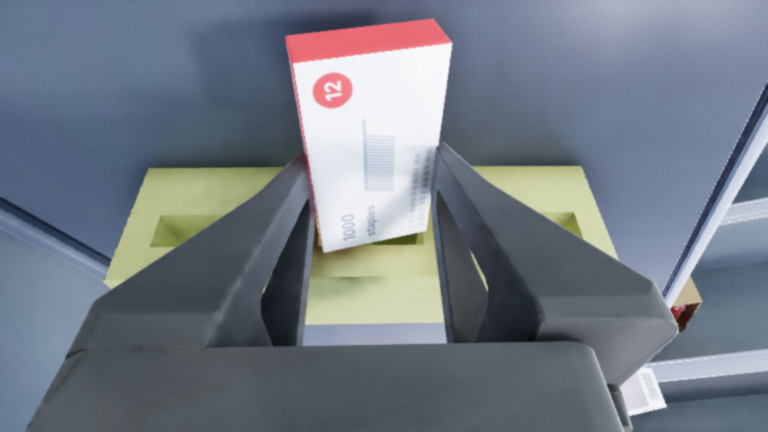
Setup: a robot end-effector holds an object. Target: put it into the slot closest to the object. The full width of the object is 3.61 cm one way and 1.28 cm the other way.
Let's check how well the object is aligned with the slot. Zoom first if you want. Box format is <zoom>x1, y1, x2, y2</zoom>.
<zoom>190, 0, 580, 390</zoom>
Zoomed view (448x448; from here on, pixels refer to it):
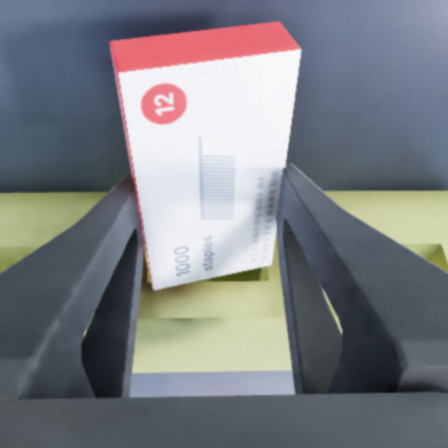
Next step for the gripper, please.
Swing the object's back end 5.4° toward the camera, pivoting on its leading end. Twist it 14.0° clockwise, as seen from its back end. Shift the object 2 mm away from the camera. Then push it straight in.
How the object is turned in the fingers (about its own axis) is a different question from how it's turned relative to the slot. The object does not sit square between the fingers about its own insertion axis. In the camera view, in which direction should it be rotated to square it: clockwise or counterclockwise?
Clockwise
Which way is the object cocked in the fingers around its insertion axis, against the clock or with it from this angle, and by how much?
Against the clock, 14.2°
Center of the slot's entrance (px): (207, 263)
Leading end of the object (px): (208, 261)
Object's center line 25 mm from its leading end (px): (207, 201)
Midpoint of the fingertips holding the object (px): (209, 187)
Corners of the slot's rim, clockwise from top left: (149, 245), (265, 245), (268, 281), (146, 282)
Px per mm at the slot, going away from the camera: 2.7
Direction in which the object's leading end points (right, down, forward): [-0.01, 0.66, 0.75]
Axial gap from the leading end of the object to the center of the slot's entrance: 4 mm
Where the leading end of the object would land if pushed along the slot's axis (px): (208, 268)
